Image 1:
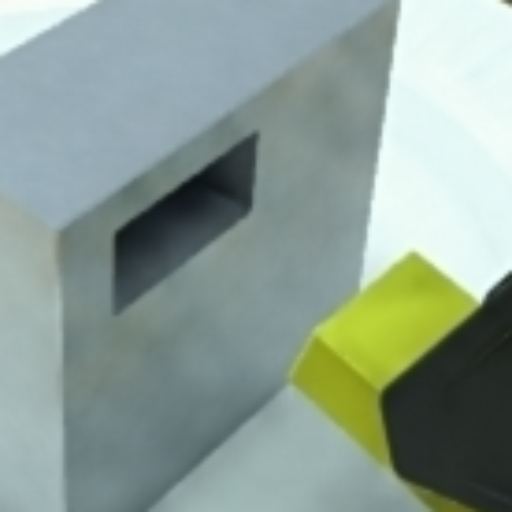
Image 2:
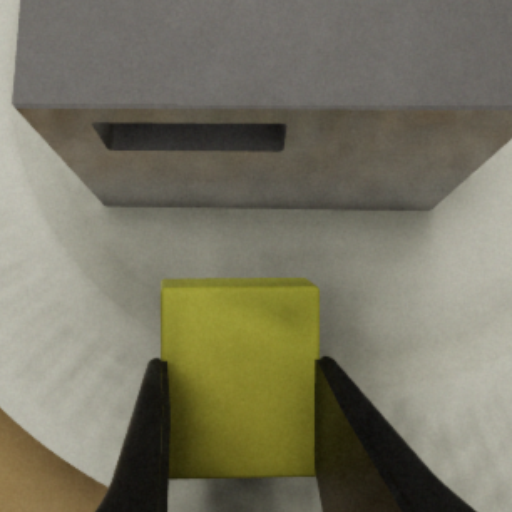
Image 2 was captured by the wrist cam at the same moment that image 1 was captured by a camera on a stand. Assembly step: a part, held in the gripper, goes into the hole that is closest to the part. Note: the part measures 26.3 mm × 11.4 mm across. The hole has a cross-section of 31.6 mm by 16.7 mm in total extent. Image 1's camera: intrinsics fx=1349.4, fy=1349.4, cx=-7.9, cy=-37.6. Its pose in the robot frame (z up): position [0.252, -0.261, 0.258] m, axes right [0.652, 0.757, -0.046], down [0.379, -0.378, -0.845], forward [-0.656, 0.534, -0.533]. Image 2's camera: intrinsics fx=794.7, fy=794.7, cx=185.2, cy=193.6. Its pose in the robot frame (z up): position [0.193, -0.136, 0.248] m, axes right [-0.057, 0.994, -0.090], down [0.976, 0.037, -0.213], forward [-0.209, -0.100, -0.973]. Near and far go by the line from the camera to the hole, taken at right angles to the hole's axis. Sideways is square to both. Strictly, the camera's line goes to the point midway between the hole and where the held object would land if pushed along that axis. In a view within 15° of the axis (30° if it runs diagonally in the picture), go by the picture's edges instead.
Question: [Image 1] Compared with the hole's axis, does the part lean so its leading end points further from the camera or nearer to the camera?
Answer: Nearer

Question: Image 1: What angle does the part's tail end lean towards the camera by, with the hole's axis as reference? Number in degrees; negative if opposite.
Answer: -11.4

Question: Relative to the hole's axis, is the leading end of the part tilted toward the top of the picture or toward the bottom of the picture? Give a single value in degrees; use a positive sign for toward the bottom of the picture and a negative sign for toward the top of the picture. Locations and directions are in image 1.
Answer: -8.7

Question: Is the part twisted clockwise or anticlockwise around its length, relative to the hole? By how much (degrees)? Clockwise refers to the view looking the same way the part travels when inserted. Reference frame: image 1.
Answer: Clockwise, 7.5°

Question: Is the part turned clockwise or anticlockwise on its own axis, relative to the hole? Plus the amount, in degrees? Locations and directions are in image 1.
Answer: Clockwise, 7.5°

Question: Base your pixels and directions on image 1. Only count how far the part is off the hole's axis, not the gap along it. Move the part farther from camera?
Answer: No

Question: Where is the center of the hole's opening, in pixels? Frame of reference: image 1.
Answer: (187, 221)

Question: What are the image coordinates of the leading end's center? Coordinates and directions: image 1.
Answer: (350, 310)

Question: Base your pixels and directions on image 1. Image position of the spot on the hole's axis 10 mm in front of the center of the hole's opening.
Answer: (241, 256)

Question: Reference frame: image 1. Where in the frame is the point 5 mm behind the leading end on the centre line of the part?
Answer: (379, 335)

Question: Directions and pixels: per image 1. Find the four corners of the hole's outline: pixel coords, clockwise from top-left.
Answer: (113, 232), (258, 128), (252, 212), (112, 318)

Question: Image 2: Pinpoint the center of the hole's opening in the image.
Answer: (191, 137)

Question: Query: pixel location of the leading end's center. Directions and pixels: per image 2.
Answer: (237, 282)

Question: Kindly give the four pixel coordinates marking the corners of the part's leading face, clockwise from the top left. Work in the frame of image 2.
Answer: (160, 278), (307, 276), (320, 286), (160, 287)

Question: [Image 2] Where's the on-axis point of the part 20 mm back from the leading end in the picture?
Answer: (237, 398)

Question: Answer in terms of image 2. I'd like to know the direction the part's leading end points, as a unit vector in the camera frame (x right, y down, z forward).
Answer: [0.00, -1.00, -0.03]

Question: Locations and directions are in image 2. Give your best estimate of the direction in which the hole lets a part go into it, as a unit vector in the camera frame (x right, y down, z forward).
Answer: [0.03, -0.98, 0.21]

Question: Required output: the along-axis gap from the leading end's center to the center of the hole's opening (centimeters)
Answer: 2.4 cm

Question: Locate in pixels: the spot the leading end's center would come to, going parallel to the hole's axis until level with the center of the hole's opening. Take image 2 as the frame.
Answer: (239, 148)

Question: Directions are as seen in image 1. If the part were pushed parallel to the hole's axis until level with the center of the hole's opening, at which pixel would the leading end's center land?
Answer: (220, 228)

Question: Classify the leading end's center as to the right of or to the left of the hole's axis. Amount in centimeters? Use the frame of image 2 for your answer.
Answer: Right, 0.8 cm

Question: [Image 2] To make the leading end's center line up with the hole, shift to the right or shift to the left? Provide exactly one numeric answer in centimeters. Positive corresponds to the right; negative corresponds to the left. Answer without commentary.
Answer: -0.8

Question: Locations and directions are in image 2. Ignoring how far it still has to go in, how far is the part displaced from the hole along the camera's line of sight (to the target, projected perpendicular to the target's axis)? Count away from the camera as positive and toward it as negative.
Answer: +6 mm

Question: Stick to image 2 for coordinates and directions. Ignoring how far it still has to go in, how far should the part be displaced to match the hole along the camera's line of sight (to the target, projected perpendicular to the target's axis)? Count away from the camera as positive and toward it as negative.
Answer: -6 mm
